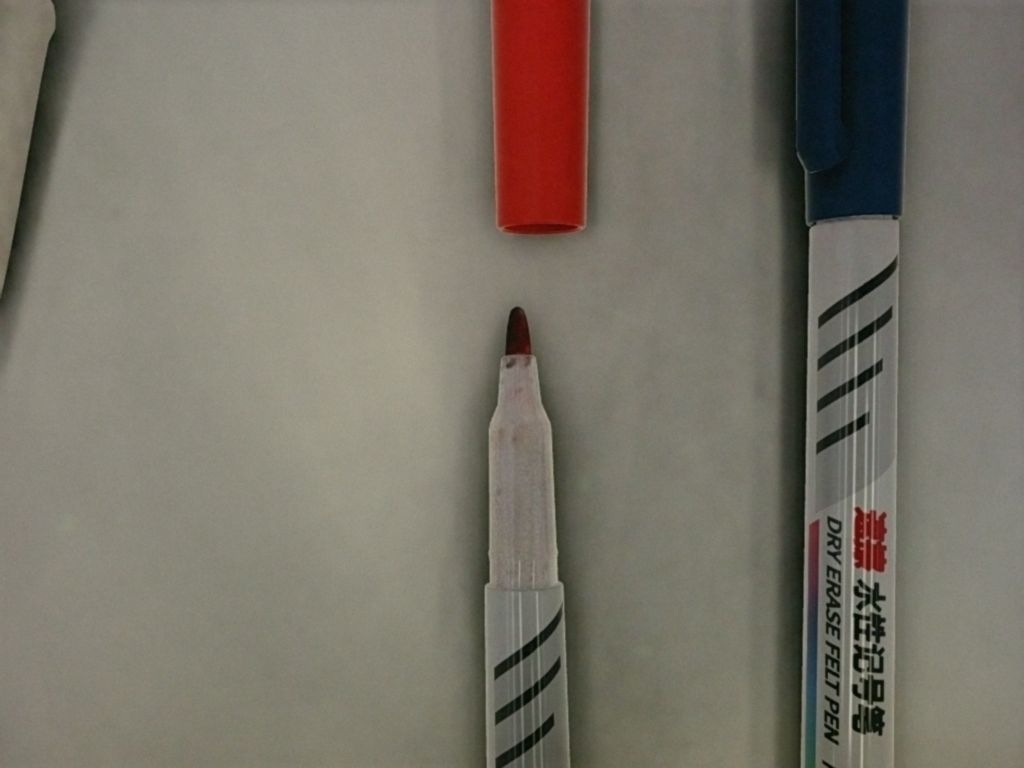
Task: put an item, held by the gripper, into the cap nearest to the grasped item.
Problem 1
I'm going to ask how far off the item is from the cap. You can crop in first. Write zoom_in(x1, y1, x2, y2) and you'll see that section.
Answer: zoom_in(360, 130, 800, 570)
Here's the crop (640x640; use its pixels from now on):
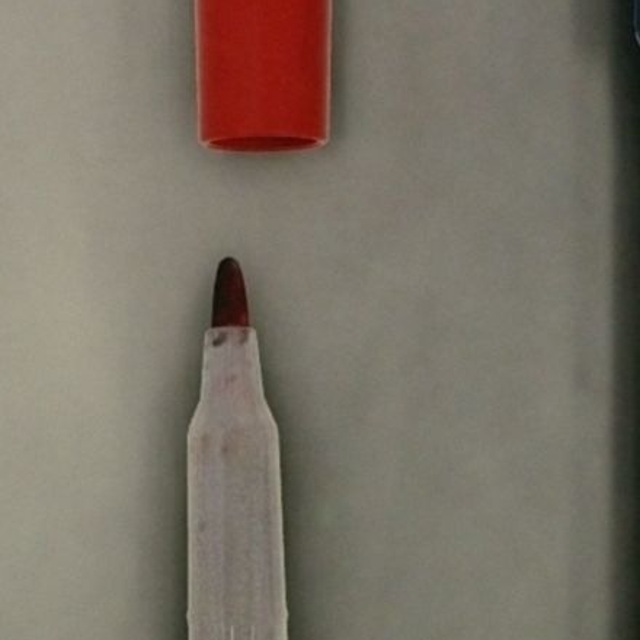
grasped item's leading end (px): (228, 257)
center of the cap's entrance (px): (263, 144)
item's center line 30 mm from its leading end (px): (236, 587)
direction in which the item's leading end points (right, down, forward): [-0.02, -0.99, 0.13]
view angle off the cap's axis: 83°
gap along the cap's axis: 9.3 mm
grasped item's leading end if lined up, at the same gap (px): (263, 255)
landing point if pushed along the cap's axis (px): (228, 155)
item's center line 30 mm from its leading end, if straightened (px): (230, 575)

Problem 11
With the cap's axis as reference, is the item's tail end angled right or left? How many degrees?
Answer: right, 1°

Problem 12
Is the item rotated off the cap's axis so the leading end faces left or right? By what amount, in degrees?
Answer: left, 1°

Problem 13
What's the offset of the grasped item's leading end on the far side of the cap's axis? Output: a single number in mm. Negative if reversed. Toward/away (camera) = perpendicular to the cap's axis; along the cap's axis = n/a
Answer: 7.9

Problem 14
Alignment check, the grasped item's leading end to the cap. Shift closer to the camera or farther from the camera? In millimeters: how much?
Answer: closer, 7.9 mm

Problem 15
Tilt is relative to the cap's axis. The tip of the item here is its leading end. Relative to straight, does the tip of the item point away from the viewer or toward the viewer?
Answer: away

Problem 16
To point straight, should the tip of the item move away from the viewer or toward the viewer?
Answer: toward
